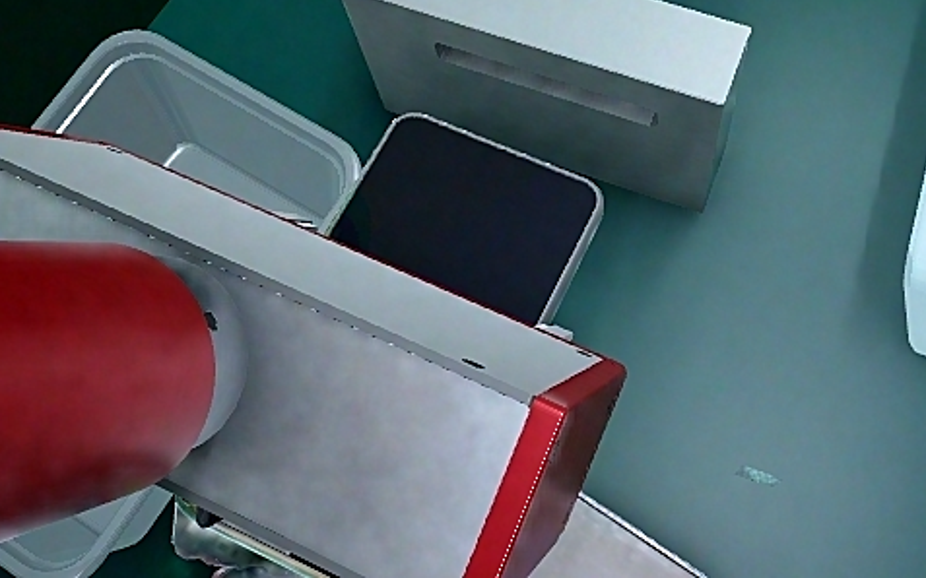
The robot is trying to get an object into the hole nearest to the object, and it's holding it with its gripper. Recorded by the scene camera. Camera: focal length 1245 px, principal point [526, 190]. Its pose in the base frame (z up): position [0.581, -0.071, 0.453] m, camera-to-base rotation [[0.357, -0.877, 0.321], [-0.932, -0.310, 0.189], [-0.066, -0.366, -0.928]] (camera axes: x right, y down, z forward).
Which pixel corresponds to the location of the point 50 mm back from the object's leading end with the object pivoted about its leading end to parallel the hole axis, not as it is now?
[448, 286]
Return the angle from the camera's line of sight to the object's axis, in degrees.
64°
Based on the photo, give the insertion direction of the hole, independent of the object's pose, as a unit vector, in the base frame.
[1.00, 0.00, 0.00]
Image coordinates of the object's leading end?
[505, 150]
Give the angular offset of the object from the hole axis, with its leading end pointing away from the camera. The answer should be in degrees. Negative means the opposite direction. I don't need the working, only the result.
6
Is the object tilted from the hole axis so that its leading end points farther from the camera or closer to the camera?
Farther
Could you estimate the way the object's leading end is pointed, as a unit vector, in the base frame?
[0.99, -0.07, -0.12]
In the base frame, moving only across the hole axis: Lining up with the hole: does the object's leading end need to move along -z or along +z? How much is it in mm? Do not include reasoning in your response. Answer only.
-z, 2.1 mm
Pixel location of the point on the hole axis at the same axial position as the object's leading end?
[515, 156]
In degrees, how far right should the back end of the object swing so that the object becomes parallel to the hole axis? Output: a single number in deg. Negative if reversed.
5
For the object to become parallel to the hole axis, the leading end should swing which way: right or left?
Left
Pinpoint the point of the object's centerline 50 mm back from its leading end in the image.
[437, 275]
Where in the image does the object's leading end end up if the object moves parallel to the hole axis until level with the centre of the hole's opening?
[535, 79]
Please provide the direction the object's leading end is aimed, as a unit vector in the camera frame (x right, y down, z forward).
[0.43, -0.80, 0.42]
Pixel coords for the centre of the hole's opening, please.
[544, 84]
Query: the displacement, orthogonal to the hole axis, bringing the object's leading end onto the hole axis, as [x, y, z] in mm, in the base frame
[0.0, -3.2, -2.1]
